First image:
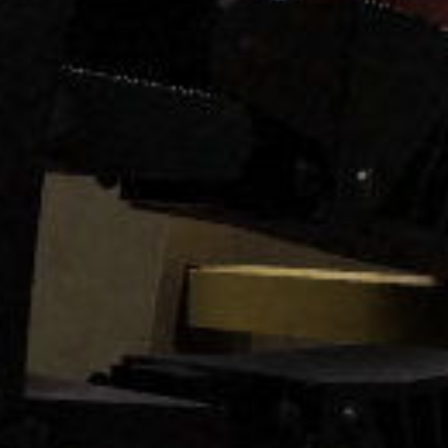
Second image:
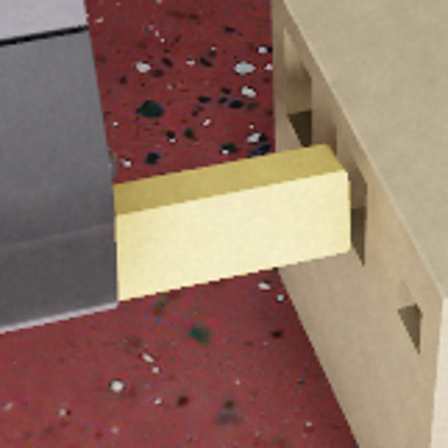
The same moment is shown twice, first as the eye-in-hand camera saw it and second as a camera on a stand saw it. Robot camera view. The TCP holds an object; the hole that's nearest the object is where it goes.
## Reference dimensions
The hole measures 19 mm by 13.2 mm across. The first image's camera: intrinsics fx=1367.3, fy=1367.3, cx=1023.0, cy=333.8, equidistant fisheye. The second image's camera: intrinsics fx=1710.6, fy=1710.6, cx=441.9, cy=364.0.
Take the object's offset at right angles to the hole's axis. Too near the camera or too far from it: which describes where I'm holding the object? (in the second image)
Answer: Too near the camera.
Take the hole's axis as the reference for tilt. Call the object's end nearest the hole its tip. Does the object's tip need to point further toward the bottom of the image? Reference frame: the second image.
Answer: No
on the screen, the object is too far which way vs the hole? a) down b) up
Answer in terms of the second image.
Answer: b
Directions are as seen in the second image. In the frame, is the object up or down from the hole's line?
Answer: It's up from the line in the frame.
